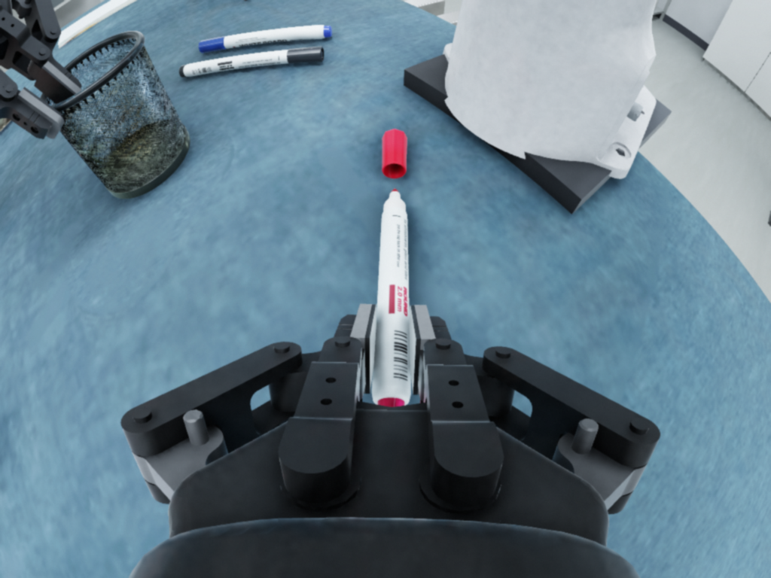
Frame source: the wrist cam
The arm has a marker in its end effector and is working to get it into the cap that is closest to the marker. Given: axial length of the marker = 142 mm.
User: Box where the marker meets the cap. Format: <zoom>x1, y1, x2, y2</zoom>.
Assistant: <zoom>330, 150, 430, 250</zoom>
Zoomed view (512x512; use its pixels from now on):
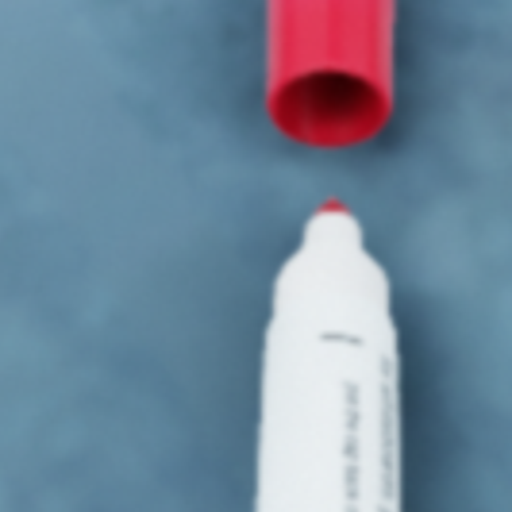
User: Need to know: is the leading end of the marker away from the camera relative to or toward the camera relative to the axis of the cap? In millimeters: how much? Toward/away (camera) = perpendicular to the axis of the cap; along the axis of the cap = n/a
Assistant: 3.0 mm away
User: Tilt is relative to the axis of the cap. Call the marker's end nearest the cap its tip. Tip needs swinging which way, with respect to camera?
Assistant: Toward the camera.
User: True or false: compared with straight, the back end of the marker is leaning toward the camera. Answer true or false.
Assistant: true
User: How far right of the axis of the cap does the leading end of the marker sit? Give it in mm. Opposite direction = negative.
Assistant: +0.7
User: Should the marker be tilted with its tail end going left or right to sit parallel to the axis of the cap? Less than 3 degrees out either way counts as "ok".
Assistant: ok
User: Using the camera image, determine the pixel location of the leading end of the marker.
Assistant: [333, 203]
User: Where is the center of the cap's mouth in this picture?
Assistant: [329, 108]
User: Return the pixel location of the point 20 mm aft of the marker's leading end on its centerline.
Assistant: [331, 306]
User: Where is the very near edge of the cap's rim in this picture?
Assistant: [329, 71]
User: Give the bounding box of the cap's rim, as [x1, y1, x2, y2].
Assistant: [275, 71, 383, 143]
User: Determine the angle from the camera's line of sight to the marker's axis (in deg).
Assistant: 36
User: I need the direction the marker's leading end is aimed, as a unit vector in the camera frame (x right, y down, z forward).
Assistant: [0.03, -0.78, 0.63]
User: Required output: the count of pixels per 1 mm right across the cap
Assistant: 8.1
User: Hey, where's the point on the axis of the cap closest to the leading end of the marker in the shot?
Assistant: [327, 187]
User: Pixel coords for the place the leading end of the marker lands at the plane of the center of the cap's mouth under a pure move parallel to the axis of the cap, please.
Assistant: [334, 124]
